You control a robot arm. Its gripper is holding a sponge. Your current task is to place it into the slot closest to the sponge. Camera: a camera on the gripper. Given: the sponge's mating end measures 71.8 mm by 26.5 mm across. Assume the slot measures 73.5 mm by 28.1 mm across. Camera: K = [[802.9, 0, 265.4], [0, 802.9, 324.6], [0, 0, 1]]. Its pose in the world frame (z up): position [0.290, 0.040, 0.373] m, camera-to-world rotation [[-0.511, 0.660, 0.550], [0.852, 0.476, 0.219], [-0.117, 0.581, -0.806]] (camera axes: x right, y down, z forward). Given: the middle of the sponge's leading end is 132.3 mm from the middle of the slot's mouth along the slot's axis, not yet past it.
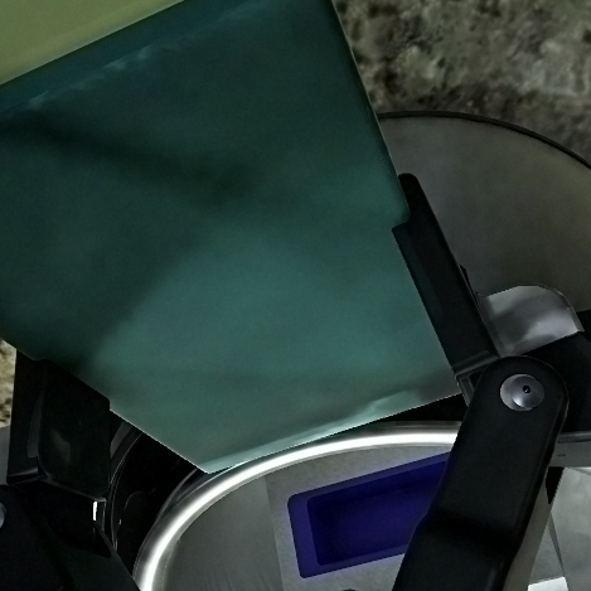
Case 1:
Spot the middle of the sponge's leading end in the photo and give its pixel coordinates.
(325, 388)

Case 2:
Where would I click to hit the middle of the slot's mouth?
(398, 509)

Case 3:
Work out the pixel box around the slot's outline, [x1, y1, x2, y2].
[305, 451, 500, 566]

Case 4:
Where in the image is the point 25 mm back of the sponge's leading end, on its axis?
(294, 350)

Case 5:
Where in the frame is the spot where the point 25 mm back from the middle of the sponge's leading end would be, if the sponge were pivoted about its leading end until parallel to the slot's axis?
(293, 350)

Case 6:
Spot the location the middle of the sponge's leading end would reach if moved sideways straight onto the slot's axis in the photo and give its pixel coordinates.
(287, 396)

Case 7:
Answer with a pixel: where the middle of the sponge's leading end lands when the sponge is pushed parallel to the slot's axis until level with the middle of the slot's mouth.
(423, 505)

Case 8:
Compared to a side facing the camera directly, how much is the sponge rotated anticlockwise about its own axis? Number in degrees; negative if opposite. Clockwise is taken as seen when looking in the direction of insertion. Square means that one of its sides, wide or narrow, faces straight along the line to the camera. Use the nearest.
-22.1

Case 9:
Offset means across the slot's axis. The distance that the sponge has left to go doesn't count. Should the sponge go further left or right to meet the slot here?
left

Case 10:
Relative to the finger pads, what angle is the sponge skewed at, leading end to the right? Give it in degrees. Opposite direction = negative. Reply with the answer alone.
-0.7

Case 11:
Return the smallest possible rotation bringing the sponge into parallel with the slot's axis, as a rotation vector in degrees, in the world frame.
[0, 0, 1]

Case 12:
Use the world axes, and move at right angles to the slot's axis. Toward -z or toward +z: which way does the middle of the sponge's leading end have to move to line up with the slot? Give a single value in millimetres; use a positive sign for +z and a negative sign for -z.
0.2

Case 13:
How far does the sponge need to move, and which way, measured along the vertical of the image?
0.9 mm toward the bottom

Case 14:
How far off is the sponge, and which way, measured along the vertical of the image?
0.9 mm toward the top

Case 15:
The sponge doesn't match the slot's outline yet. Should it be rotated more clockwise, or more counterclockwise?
It should be rotated more clockwise.

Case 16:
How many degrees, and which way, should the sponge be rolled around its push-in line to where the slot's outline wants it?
1.8° clockwise.

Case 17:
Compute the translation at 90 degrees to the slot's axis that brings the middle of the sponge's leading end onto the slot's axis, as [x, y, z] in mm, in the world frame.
[8.0, -6.3, 0.2]
